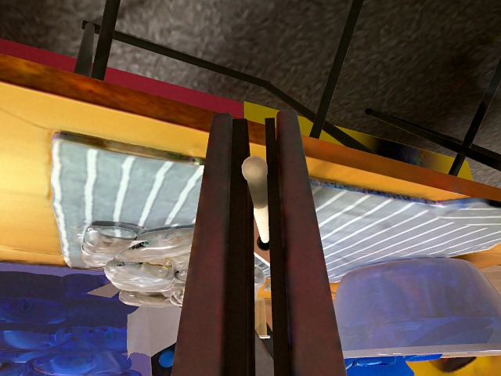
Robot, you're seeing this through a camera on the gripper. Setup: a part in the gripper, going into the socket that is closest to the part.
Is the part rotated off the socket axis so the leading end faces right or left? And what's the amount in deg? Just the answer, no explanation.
right, 1 degree
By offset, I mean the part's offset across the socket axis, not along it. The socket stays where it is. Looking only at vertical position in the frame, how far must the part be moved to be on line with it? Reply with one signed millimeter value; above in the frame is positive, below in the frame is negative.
-1.6 mm
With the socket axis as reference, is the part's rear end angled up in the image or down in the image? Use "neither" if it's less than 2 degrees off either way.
neither
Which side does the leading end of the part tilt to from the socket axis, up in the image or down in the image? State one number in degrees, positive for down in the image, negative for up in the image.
-1
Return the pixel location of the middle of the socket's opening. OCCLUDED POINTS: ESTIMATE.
[265, 242]
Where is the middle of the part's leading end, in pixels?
[265, 239]
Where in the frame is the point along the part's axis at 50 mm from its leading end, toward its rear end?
[263, 231]
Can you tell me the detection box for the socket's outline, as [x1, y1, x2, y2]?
[257, 234, 272, 249]
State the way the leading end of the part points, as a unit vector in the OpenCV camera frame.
[0.05, 0.20, 0.98]
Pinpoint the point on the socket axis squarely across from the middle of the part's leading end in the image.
[265, 241]
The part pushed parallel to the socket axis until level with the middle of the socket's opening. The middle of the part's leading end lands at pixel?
[265, 239]
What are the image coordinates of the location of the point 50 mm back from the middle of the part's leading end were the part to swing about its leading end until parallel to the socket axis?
[266, 230]
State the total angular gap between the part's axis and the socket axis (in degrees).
2 degrees
